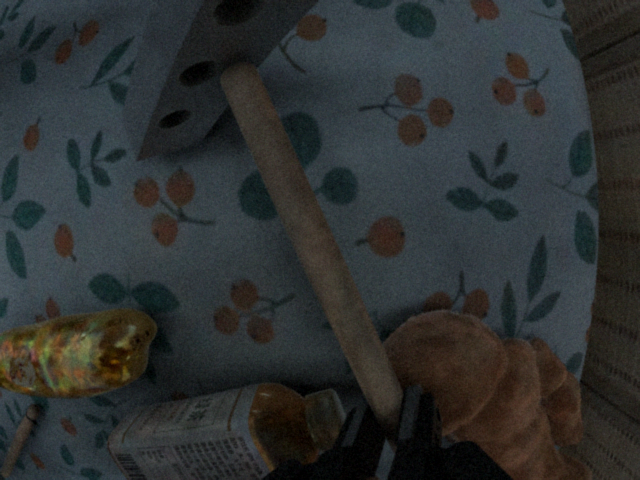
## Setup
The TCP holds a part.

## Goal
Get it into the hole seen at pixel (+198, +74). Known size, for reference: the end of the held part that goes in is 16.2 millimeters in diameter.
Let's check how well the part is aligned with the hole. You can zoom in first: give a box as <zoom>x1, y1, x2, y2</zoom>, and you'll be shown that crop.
<zoom>140, 10, 320, 190</zoom>
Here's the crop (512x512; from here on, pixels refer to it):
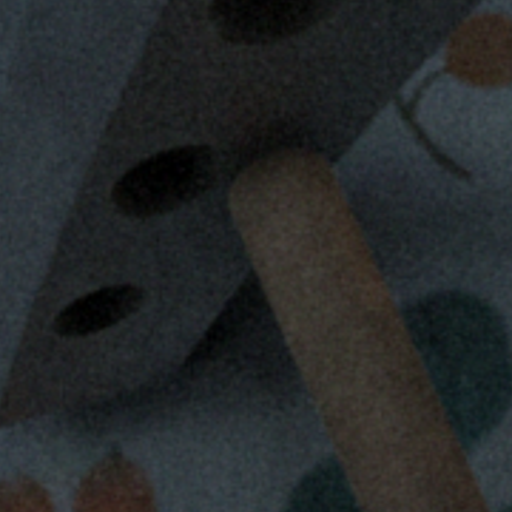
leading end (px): (269, 166)
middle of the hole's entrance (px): (167, 182)
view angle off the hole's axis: 60.5°
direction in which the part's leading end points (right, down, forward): [-0.42, -0.91, -0.07]
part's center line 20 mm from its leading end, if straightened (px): (317, 275)
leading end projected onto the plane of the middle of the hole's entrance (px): (267, 160)
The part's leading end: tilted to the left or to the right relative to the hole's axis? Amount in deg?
left, 0.5°
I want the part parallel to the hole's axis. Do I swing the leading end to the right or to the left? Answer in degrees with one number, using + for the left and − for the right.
-0.5
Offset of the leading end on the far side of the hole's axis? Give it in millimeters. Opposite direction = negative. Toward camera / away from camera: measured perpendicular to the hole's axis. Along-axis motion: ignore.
6
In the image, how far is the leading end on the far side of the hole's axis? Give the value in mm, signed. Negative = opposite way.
6
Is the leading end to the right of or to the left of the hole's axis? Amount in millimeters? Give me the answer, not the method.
right, 15 mm
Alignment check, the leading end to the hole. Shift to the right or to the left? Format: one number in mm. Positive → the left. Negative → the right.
15
